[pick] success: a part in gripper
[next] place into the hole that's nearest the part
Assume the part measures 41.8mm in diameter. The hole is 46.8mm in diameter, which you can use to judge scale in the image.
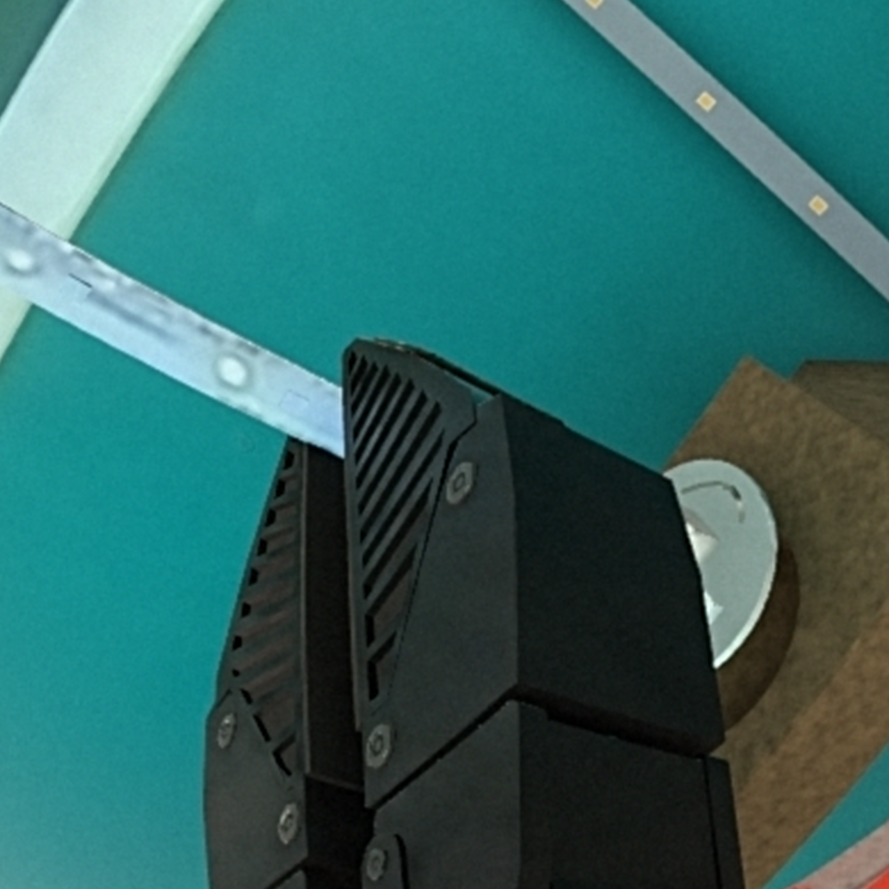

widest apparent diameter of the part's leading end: 234 px
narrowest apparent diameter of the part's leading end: 161 px
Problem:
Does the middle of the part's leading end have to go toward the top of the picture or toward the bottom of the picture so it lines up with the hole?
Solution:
down
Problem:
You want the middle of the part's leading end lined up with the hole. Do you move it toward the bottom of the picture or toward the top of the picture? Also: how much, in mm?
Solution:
down, 7.9 mm
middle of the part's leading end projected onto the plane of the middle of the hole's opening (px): (716, 589)
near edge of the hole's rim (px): (779, 670)
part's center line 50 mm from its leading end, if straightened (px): (458, 447)
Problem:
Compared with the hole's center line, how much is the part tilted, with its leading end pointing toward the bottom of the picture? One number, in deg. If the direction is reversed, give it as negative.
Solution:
-4
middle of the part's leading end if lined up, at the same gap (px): (664, 612)
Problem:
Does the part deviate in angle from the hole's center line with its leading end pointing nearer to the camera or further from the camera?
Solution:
further
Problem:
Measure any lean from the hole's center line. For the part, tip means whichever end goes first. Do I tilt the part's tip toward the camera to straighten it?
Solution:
Yes.
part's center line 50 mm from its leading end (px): (457, 473)
